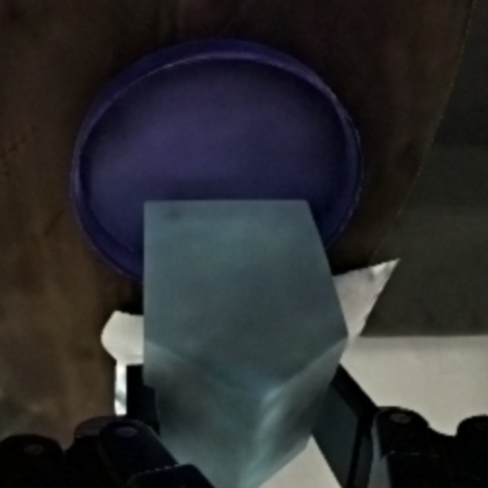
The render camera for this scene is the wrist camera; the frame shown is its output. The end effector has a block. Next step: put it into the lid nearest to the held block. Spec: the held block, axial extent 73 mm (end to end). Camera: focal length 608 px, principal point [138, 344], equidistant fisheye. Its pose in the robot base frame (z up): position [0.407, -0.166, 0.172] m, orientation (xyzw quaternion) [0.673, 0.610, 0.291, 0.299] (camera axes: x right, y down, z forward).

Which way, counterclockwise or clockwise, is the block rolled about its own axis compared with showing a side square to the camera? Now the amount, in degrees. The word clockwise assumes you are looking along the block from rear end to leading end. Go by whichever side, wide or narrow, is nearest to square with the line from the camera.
clockwise, 13 deg
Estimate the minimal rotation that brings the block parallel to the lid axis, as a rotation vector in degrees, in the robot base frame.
[0, 0, 0]
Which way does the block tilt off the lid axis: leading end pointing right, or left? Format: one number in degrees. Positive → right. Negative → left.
0
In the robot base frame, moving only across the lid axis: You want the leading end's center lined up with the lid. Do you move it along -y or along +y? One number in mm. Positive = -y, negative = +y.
-1.7
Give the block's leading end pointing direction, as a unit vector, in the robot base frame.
[0.00, 0.00, -1.00]
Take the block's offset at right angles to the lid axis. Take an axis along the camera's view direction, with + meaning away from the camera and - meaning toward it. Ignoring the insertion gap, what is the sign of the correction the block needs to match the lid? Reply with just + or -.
-
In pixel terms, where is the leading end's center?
[219, 262]
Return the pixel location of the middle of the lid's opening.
[220, 192]
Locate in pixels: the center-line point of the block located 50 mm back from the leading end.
[241, 388]
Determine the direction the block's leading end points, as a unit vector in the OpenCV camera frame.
[-0.03, -0.76, 0.65]
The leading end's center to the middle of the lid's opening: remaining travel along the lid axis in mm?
12.8 mm
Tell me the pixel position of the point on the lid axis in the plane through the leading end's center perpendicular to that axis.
[225, 216]
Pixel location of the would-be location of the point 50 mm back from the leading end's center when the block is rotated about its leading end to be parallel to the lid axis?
[241, 388]
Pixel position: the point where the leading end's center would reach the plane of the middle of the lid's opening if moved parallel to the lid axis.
[215, 236]
